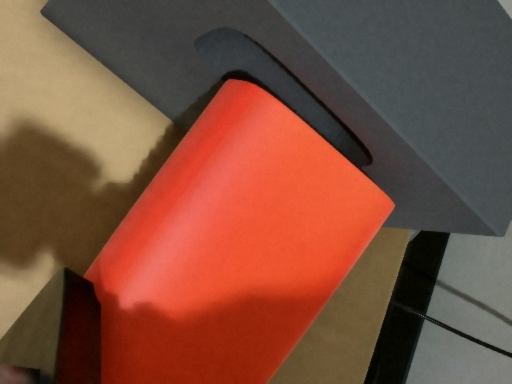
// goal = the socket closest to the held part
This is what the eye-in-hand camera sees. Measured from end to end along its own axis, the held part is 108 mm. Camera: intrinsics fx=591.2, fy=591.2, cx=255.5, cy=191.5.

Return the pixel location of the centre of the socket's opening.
(284, 104)

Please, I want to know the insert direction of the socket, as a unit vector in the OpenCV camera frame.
[0.49, -0.82, 0.29]

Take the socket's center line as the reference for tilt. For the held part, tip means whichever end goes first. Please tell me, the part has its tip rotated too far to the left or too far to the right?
Too far to the right.

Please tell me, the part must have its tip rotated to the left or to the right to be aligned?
To the left.

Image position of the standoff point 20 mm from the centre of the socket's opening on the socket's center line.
(234, 187)

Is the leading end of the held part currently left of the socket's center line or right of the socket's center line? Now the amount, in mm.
Right, 8.8 mm

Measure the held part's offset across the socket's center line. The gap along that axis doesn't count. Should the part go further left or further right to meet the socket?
left

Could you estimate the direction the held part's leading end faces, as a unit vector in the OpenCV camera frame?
[0.59, -0.81, 0.07]

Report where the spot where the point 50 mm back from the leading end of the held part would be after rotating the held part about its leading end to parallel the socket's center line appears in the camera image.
(177, 378)

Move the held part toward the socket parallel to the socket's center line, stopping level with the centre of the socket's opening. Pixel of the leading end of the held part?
(324, 124)

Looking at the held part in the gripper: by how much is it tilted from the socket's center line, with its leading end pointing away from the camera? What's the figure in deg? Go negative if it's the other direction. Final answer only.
-12.5

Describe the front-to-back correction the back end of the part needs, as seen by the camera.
Leaning toward the camera

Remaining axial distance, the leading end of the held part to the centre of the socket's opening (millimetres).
4.6 mm

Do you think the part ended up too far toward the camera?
Yes

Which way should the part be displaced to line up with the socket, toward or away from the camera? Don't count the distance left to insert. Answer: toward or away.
away

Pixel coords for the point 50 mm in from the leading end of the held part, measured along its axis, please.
(160, 356)

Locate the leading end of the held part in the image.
(314, 143)
